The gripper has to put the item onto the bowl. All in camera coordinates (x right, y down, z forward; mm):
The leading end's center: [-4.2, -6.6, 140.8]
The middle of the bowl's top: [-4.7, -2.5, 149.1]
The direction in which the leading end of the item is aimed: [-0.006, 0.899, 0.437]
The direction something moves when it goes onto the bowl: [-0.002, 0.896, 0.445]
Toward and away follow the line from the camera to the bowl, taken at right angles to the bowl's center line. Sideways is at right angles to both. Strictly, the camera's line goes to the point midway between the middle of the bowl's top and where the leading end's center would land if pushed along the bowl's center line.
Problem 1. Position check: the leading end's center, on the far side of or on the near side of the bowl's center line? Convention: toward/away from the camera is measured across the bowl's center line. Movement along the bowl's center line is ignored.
near side
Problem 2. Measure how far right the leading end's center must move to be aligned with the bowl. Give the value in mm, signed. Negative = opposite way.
-0.3
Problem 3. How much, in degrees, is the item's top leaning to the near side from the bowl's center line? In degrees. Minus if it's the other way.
0
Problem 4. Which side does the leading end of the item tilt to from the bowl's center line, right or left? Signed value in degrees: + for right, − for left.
0
